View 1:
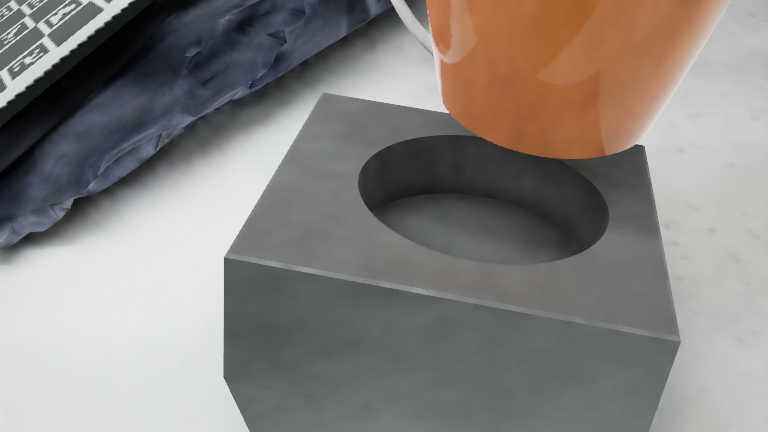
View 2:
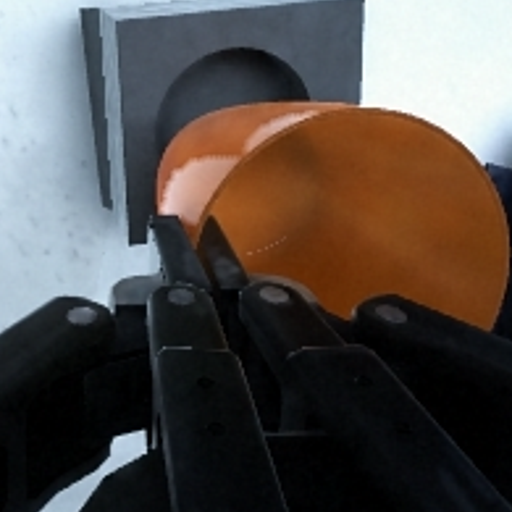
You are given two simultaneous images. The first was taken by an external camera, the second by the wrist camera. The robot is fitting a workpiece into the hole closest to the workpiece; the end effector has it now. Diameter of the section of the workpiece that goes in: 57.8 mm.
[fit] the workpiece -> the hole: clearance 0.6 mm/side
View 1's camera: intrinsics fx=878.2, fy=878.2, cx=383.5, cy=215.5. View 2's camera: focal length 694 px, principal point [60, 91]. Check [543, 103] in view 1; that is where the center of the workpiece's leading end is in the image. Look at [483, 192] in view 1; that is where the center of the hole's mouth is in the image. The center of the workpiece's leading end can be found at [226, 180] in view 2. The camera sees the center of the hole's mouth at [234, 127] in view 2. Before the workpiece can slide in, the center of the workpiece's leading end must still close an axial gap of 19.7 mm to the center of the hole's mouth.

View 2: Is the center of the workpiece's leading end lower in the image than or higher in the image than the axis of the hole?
lower

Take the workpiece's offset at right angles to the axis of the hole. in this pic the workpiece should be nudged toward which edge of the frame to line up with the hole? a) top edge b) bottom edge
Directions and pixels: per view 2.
a

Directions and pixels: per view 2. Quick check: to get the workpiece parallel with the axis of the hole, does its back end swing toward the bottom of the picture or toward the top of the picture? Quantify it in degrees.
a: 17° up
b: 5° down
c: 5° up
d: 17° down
b

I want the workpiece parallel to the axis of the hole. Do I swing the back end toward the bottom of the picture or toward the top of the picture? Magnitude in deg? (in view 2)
down, 5°

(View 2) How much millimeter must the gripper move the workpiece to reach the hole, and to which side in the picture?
9.4 mm to the right

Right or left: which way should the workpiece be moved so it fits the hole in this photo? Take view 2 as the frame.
right
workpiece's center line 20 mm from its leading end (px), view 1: [560, 24]
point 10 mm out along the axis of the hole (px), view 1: [490, 154]
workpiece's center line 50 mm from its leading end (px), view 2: [293, 232]
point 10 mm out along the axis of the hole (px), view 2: [244, 136]
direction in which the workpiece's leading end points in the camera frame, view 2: [-0.12, -0.16, 0.98]
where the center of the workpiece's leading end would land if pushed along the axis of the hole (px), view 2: [207, 160]
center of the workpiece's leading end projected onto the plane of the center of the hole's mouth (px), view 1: [528, 177]

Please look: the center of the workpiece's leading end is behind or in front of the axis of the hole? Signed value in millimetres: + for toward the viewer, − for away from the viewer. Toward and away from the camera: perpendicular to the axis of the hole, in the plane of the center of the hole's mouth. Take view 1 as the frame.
-11.7
